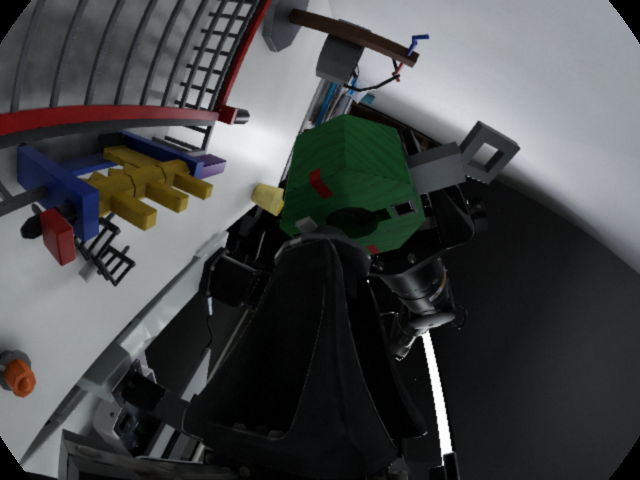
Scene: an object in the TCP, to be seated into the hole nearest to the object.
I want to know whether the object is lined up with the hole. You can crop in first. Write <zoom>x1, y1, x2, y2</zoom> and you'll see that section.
<zoom>200, 110, 440, 350</zoom>
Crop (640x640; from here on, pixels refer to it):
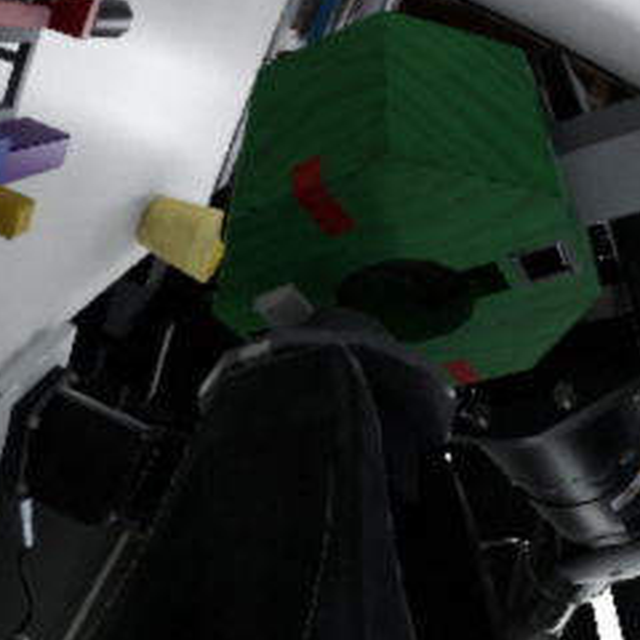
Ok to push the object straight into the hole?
No. Swing the object's tail end 8 deg further from the camera, pivoting on its leading end. Move the object 13 mm to the right and 1 mm nearer to the camera. Then slide it straight in.
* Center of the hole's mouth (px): (406, 304)
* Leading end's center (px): (330, 346)
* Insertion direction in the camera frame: [0.05, -0.85, 0.52]
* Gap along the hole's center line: 8 mm
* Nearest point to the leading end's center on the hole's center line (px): (407, 343)
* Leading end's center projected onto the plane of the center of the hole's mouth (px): (332, 307)
